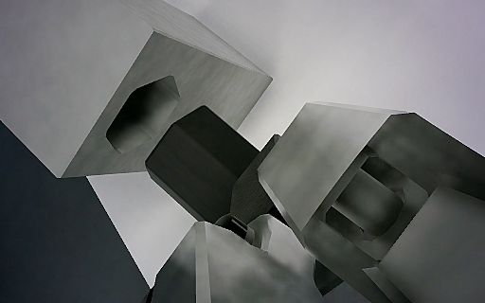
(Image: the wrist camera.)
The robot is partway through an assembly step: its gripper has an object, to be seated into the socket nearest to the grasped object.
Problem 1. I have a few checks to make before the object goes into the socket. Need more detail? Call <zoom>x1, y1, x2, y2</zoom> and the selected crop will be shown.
<zoom>30, 10, 250, 230</zoom>
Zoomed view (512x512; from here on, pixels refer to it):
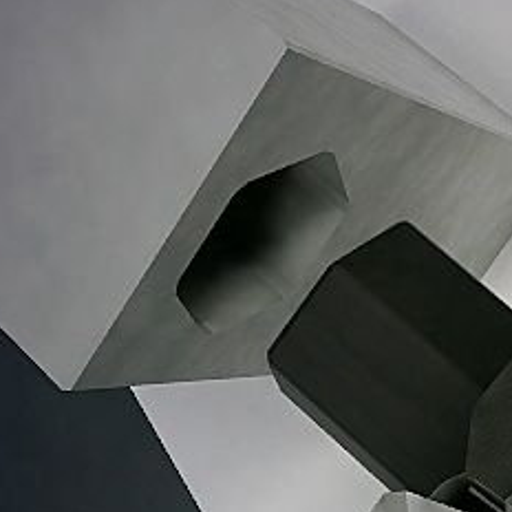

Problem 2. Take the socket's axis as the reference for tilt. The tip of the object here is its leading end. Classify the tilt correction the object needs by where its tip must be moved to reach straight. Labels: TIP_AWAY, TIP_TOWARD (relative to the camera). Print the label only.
TIP_AWAY

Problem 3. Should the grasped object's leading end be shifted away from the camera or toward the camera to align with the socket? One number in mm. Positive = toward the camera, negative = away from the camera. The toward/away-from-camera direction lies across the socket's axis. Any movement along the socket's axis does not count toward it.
0.1

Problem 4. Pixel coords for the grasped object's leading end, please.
[338, 302]

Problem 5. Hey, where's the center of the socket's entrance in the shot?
[267, 245]

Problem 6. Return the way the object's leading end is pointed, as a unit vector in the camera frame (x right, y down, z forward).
[-0.75, -0.64, 0.17]

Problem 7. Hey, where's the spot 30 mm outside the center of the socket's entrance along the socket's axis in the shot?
[477, 431]

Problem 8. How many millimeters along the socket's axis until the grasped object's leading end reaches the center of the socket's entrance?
10.1 mm

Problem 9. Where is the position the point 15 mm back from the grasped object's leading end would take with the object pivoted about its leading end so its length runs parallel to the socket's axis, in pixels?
[444, 396]

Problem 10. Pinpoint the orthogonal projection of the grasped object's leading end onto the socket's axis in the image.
[334, 305]

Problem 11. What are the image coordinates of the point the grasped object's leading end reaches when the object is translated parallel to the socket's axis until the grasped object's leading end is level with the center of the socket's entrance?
[270, 242]
